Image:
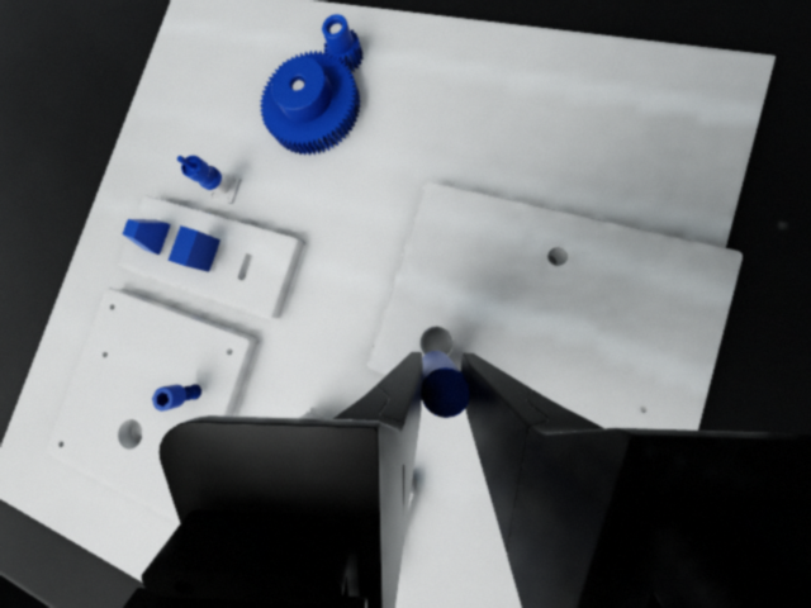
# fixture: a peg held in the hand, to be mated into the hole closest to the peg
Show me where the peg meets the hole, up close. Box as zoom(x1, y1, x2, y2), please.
zoom(360, 290, 500, 430)
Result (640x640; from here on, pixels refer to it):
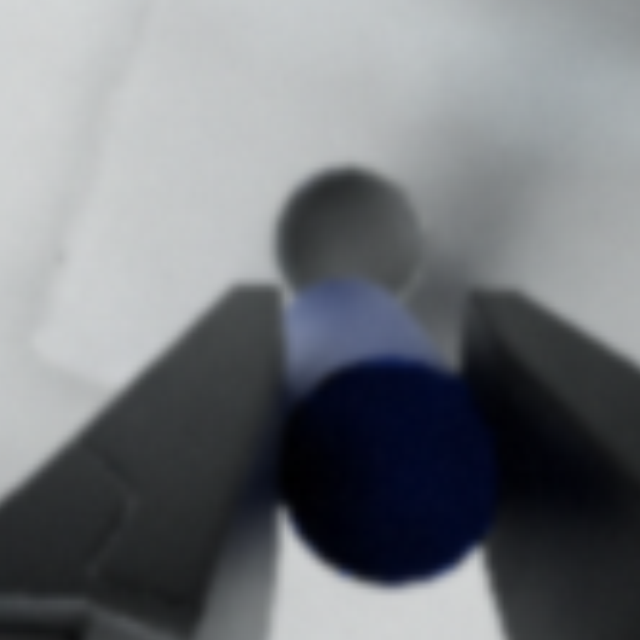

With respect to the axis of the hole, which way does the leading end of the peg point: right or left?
Left

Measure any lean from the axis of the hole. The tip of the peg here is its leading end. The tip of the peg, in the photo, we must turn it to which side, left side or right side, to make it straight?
right

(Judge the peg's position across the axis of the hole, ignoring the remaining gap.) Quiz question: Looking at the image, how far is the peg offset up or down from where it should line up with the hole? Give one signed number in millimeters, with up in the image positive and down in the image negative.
-11.7 mm

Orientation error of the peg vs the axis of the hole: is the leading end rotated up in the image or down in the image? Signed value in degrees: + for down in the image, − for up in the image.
-3

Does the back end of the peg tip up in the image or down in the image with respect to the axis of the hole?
Down

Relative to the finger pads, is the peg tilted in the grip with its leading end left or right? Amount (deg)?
Right, 1 degree
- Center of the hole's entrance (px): (350, 242)
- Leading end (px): (345, 352)
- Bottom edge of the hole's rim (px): (351, 320)
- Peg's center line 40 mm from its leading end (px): (378, 442)
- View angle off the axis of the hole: 3 degrees
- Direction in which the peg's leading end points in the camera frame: [0.04, 0.05, 1.00]
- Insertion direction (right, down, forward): [0.15, 0.10, 0.98]

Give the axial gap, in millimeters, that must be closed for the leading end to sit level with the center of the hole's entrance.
Hard to tell from nearly end-on: roughly 0 to 12 mm. A side view would help.
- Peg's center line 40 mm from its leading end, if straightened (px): (324, 414)
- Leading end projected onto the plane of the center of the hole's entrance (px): (346, 350)
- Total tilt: 7 degrees
